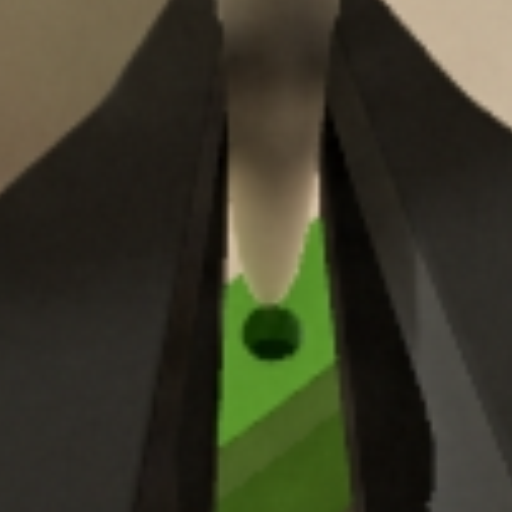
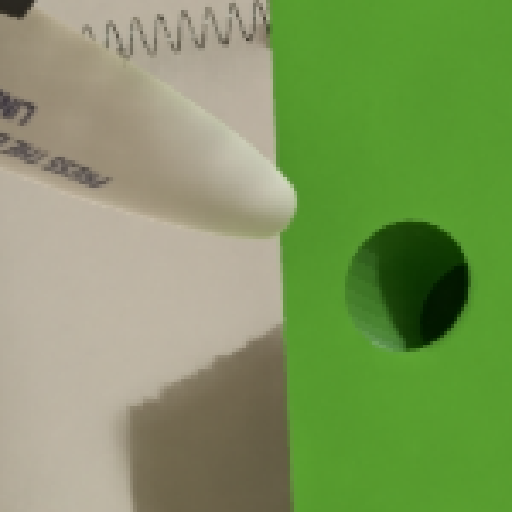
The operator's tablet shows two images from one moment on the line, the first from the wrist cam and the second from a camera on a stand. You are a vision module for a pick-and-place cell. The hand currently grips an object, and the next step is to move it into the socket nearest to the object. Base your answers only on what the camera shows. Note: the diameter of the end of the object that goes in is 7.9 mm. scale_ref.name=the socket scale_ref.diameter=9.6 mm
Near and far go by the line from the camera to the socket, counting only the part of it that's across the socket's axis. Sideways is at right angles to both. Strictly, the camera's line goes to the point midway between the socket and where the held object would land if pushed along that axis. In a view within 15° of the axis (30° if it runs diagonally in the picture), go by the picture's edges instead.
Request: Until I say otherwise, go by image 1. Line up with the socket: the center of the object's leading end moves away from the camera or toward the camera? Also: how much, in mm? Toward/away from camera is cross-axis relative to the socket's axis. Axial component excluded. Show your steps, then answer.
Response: Image 1: leading end at [268, 291], socket at [272, 333]
Image 2: leading end at [267, 207], socket at [406, 285]
Let g be the gap along the axis, d the offset away from image 1's camera, and s the offset to the right in image 1
s ≈ -0.4 mm
In image 1 it looks 6.1 mm out along the axis: 0.33 g + 0.94 d = 6.1
In image 2 it looks 10.6 mm out along the axis: 0.39 g - 0.91 d + 0.11 s = 10.6
Solving: g = 23.3 mm, d = -1.7 mm
Answer: away, 1.7 mm
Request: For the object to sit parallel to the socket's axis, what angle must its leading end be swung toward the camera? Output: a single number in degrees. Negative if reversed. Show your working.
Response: If it were straight, the object would be seen about 22° from end-on
It's seen about 19° from end-on
Its tail end leans 22 - 19 = 3° toward the camera, so its leading end points away from the camera
Answer: +3
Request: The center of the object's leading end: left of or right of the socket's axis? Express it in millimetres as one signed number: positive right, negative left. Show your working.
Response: Leading end at [268, 291], socket at [272, 333]
Gap along the axis ≈ 23.2 mm
Pushed straight in, it lands at [269, 344]
Its miss has a component of 2.8 px left
Scale that way ≈ 6.53 px/mm
Offset = 2.8 / 6.53 = 0.4 mm
Answer: -0.4
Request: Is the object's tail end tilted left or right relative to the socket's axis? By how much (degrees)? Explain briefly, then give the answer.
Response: Leading end at [268, 291]
50 mm back along its center line: [272, 130]
If it were straight, that would be at [264, 110]
The difference has a component of 7.9 px right
At about 10.01 px/mm, that's 7.9 / 10.01 = 0.8 mm
Its tail end leans asin(0.8 / 50) = 1° that way, so its leading end points left
Answer: right, 1 degree
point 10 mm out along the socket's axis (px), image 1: [271, 311]
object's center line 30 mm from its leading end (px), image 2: [44, 102]
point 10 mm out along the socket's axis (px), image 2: [356, 261]
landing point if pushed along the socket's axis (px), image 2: [390, 268]
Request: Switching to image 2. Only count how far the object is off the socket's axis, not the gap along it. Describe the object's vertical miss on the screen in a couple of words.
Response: Too far up
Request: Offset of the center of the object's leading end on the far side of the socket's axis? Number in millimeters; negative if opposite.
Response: +1.7
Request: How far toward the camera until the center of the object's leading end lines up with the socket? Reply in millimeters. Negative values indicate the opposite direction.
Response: +1.7
